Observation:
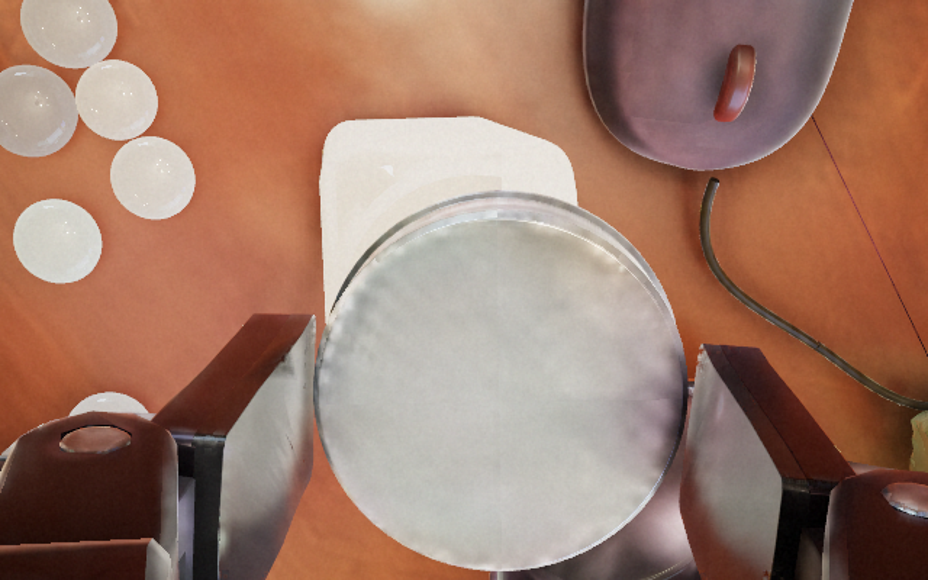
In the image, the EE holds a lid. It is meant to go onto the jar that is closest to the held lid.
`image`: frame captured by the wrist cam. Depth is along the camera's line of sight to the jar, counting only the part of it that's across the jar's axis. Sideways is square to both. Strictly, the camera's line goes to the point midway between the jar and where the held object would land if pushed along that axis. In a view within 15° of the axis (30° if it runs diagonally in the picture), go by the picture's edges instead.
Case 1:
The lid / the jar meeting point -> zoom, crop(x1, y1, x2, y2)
crop(150, 30, 700, 580)
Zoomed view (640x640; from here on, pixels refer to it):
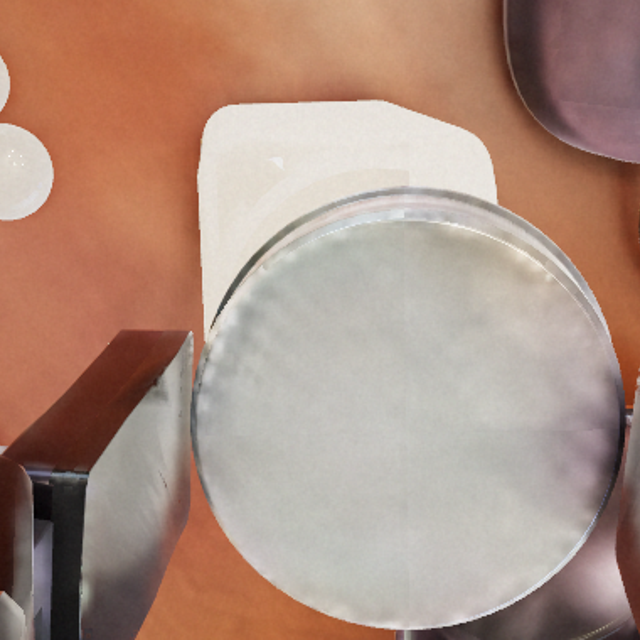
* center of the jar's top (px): (375, 321)
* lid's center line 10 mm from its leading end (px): (407, 426)
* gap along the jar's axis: 22.9 mm
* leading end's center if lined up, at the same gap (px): (406, 377)
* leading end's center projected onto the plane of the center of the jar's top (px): (375, 336)
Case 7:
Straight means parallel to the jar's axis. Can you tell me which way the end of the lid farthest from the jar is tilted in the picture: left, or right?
Left
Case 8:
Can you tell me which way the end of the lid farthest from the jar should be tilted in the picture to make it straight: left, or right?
Right
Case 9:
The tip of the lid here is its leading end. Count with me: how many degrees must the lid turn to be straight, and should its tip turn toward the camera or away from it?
5 degrees, toward the camera.
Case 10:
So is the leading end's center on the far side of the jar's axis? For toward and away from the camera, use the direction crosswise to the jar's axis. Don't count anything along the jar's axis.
yes
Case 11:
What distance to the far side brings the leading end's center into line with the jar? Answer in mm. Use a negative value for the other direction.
-1.7
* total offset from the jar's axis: 1.8 mm
